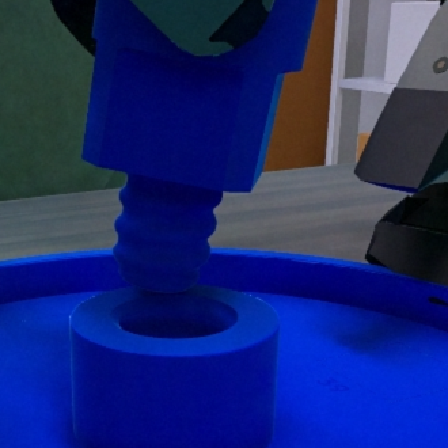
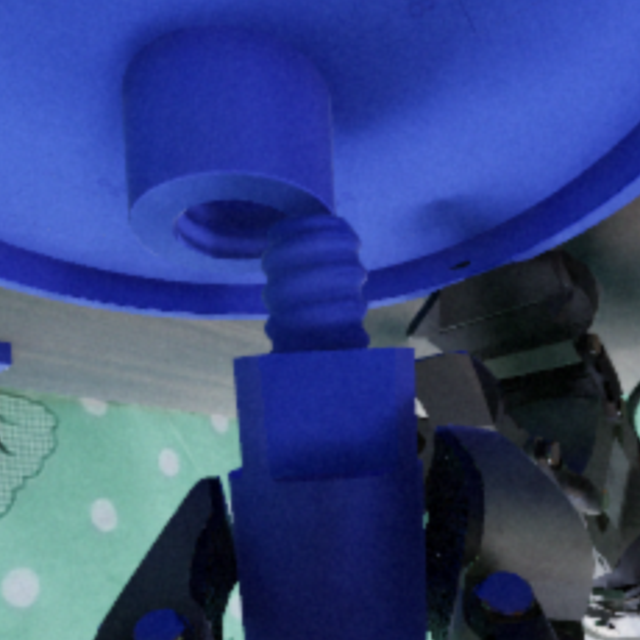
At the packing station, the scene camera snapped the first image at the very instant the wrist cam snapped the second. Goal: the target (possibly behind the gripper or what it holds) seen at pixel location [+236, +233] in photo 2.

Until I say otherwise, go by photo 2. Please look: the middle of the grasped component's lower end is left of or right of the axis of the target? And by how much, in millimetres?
Right, 15.5 mm
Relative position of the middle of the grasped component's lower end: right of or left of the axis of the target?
Right
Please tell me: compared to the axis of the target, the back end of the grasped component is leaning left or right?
Right
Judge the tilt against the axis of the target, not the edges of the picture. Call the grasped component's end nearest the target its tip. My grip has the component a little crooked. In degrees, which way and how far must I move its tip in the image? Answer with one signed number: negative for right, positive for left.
-2°
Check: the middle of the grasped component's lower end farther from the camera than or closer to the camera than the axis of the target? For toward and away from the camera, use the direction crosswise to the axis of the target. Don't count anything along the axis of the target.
Closer
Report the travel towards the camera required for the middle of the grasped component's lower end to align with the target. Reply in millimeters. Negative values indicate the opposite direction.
-6.9
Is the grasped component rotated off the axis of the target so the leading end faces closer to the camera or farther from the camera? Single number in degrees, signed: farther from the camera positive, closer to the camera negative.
-10
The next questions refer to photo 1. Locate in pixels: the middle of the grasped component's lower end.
(156, 280)
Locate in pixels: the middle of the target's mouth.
(175, 314)
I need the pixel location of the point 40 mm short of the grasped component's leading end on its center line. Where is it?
(189, 99)
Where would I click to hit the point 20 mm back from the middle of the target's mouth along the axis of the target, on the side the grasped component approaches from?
(176, 220)
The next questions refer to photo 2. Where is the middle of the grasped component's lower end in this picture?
(310, 227)
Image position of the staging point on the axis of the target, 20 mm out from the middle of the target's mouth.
(241, 327)
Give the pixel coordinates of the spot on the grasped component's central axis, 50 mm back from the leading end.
(325, 468)
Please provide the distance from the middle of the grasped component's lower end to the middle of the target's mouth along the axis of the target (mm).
2.1 mm
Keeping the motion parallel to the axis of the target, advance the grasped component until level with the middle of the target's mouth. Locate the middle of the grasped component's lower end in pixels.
(309, 216)
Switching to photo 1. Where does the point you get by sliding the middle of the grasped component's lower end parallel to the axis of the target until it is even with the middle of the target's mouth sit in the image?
(156, 289)
